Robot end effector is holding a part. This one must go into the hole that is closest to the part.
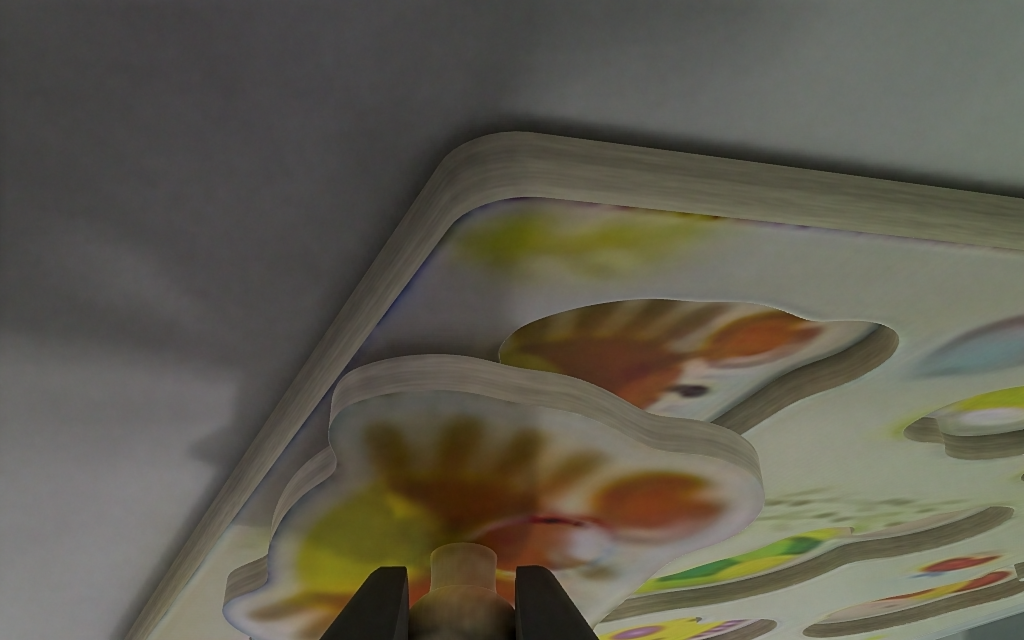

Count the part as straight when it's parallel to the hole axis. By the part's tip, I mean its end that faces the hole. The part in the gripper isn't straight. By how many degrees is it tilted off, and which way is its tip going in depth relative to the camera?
14°, tip away from the camera
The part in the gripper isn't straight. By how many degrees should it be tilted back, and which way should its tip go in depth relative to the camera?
14°, tip toward the camera
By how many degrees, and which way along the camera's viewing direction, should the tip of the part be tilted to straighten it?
14° toward the camera
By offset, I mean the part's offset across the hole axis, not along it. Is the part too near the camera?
Yes
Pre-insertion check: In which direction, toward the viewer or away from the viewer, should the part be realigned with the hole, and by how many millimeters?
Away from the viewer, 1.2 mm
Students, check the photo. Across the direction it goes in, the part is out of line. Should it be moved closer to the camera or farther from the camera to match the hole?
Farther
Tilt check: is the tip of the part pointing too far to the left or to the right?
right
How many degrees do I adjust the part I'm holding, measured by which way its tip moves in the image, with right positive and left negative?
-7°
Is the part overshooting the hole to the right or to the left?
left
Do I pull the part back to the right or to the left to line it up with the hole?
right
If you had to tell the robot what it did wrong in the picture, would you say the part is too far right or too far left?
I'd say it's too far left.
